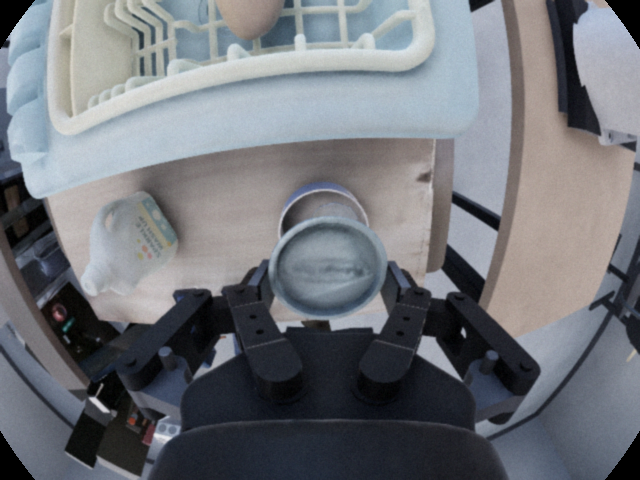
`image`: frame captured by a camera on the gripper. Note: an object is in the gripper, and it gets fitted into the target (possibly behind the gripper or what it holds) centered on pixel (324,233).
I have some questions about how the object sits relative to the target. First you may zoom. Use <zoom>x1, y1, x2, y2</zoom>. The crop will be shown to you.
<zoom>230, 140, 420, 330</zoom>
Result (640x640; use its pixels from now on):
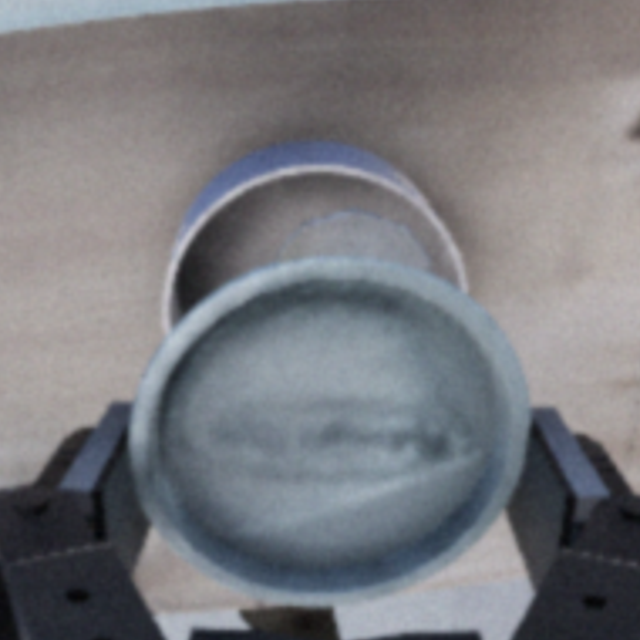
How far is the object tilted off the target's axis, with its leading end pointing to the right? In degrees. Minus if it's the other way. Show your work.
Leading end at (328, 427)
10 mm back along its center line: (335, 458)
If it were straight, that would be at (334, 459)
The difference has a component of 1.4 px to the right
At about 6.32 px/mm, that's 1.4 / 6.32 = 0.2 mm
Its rear end leans asin(0.2 / 10) = 1° that way, so its leading end points to the left
Answer: -1
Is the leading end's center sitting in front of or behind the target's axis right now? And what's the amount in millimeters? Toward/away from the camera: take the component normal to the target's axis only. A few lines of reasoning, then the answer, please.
Leading end at (328, 427), target at (317, 315)
Gap along the axis ≈ 34.3 mm
Pushed straight in, it lands at (314, 341)
Its miss has a component of 24.8 px away from the viewer
Scale that way ≈ 4.5 px/mm
Offset = 24.8 / 4.5 = 5.5 mm
Answer: 5.5 mm behind
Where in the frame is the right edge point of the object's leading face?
(491, 394)
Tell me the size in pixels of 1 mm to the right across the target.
5.0
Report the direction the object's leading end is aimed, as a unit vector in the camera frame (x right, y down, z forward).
[-0.08, -0.40, 0.91]
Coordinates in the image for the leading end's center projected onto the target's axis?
(333, 397)
